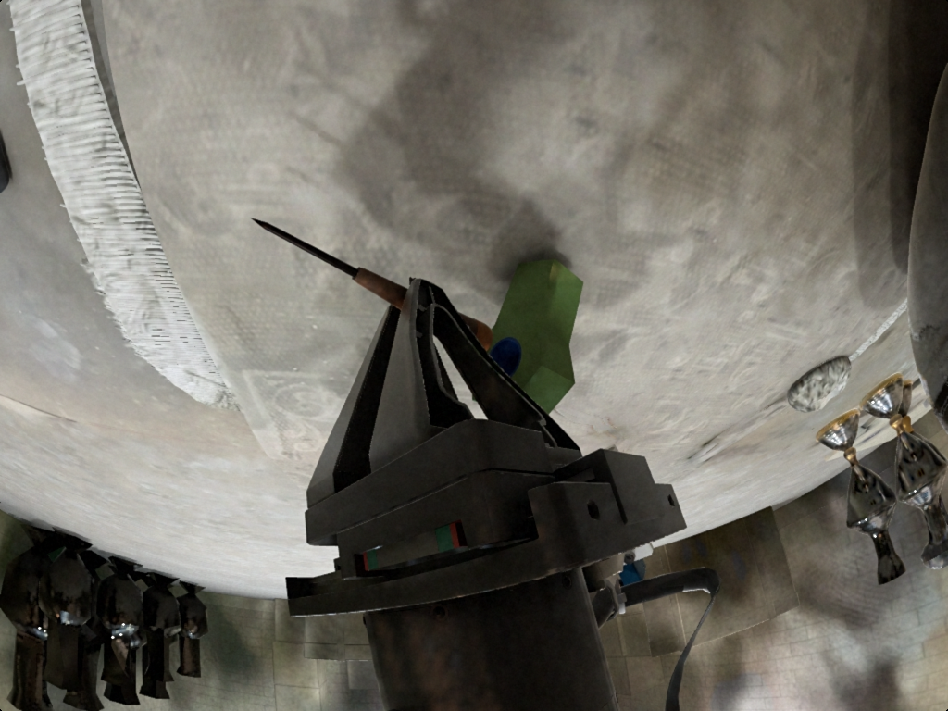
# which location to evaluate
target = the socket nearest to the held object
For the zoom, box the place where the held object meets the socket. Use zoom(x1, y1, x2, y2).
zoom(450, 300, 560, 410)
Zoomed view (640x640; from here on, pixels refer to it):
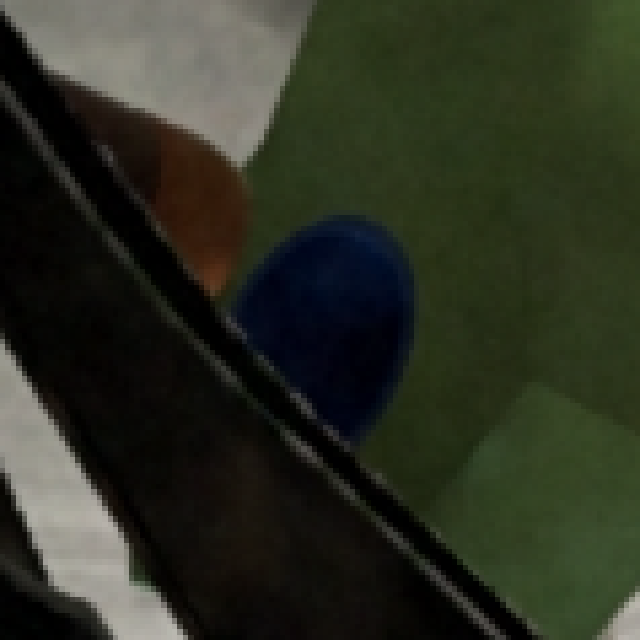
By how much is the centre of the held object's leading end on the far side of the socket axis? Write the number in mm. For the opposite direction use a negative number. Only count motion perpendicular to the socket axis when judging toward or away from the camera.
3.7
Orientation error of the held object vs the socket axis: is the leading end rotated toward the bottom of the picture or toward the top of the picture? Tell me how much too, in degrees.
down, 1°
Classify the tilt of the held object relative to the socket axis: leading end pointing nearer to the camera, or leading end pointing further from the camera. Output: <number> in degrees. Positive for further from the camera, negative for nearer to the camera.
3
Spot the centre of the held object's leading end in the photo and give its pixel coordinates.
x=201, y=246
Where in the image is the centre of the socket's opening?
x=307, y=350
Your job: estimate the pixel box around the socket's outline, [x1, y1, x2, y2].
[219, 232, 402, 470]
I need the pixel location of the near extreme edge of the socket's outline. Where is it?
x=383, y=389
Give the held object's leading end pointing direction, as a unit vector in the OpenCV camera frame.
[0.69, 0.35, 0.63]
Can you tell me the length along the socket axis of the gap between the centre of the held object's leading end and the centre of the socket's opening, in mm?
9.9 mm
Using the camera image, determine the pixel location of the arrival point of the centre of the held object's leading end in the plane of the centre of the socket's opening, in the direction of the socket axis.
x=298, y=296
